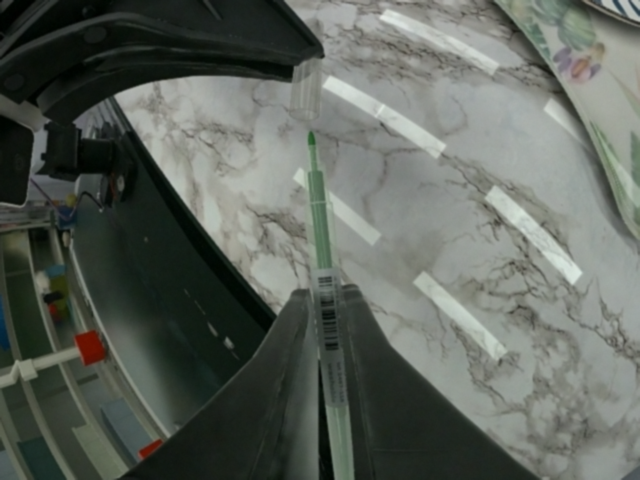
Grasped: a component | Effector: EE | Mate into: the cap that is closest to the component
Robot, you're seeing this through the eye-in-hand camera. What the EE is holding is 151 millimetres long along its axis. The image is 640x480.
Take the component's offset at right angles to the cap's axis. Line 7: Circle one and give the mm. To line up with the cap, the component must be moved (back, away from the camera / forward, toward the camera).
Forward, toward the camera, 8.6 mm
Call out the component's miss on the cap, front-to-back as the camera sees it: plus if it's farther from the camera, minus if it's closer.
+8.6 mm
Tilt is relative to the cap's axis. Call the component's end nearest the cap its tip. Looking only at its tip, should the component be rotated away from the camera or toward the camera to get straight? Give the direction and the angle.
Toward the camera, 5°
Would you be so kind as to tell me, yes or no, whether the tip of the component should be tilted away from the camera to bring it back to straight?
No
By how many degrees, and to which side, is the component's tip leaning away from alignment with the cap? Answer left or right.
9 degrees, left
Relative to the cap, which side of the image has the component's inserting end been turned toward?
Left
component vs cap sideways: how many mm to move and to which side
2.6 mm, left
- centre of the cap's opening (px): x=304, y=114
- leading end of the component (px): x=310, y=130
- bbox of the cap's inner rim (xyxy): [291, 109, 317, 119]
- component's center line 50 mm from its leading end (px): x=325, y=272
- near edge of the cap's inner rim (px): x=304, y=109
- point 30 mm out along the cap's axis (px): x=298, y=204
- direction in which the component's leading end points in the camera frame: [-0.10, -0.99, 0.05]
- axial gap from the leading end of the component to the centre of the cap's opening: 2.4 mm
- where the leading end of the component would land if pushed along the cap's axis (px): x=310, y=124
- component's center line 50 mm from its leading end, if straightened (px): x=302, y=272
